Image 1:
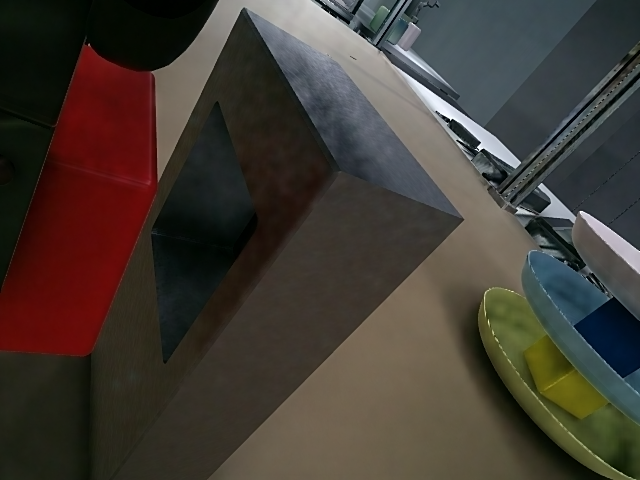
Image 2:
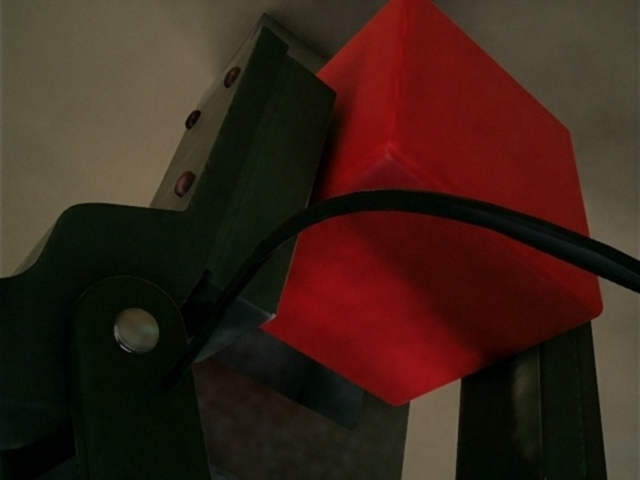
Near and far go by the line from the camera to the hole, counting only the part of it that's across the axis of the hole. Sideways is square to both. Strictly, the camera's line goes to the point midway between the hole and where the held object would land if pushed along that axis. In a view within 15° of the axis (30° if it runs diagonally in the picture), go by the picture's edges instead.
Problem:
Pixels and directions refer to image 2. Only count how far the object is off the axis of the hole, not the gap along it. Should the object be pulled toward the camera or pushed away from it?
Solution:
pushed

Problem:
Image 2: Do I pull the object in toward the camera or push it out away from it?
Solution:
Push it out away from the camera, 3 mm.

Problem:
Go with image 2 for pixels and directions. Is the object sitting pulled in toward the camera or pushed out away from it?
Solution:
Pulled in toward the camera, 3 mm.

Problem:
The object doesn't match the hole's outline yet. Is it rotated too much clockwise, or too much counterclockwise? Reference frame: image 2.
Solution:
It's rotated too much counterclockwise.

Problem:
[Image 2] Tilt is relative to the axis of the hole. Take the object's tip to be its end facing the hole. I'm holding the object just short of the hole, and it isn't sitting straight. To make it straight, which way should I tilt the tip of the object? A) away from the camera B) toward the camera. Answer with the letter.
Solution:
A
